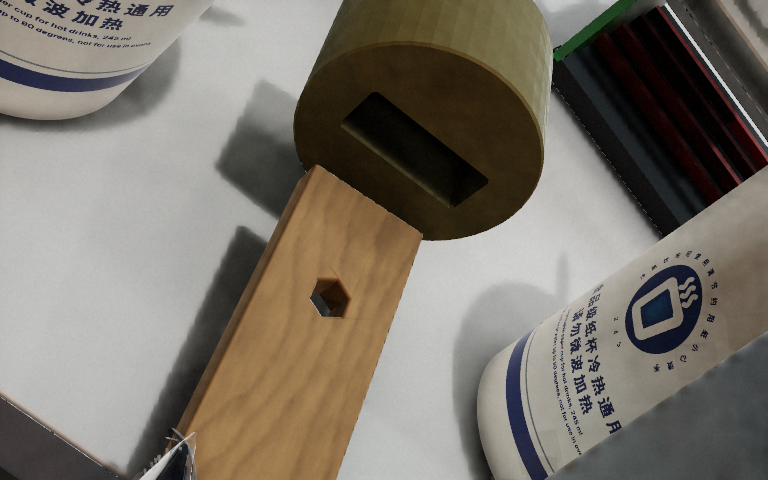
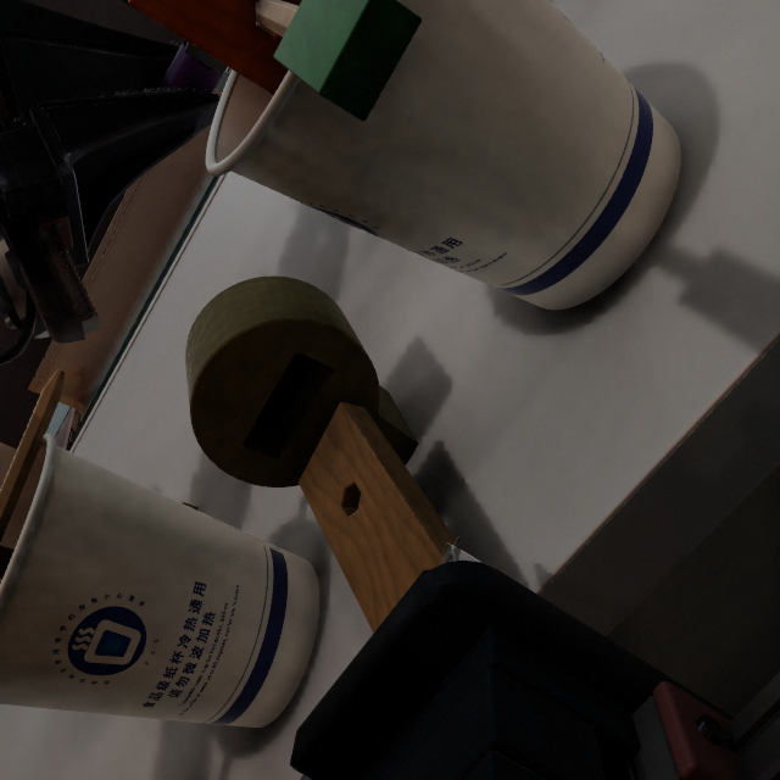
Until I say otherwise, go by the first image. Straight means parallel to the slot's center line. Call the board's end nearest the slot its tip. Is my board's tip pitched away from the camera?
No.
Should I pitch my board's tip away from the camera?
Yes.
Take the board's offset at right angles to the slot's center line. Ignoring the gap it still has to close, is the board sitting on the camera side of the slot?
No
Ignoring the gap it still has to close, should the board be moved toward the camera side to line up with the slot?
Yes
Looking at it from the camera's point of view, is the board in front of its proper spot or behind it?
behind
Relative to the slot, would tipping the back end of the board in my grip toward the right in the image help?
Yes
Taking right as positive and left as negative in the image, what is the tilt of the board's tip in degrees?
5°
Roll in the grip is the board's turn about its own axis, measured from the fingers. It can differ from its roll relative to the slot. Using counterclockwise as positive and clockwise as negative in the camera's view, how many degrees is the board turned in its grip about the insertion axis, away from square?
+6°
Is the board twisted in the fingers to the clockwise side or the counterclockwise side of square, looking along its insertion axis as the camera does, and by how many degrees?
the counterclockwise side, 6 degrees
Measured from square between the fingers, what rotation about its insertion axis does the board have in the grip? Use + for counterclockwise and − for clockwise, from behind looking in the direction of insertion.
6°
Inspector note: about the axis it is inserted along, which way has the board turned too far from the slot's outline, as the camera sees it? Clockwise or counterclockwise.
counterclockwise
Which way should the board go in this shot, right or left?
It should go right.
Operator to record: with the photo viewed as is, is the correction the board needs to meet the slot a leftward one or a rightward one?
Rightward
